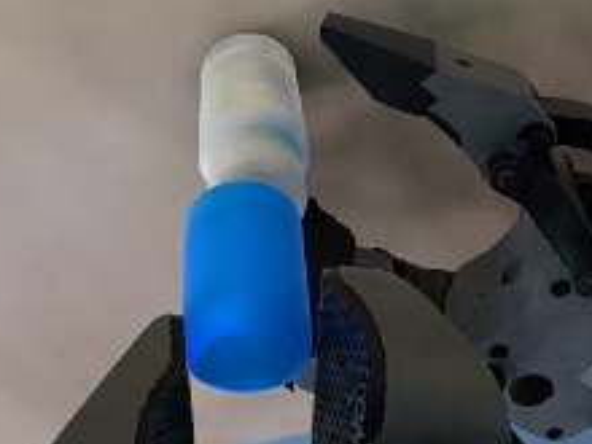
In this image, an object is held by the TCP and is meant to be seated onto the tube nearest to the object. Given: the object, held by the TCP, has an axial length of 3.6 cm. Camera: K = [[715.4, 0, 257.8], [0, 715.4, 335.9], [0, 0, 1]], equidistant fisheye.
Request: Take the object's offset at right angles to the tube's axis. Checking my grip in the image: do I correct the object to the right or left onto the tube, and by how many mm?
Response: Right, 3.4 mm

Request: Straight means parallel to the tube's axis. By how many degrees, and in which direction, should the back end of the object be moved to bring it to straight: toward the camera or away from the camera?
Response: 2.9°, toward the camera

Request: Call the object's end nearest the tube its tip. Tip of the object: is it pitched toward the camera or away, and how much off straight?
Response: Toward, 2.9°
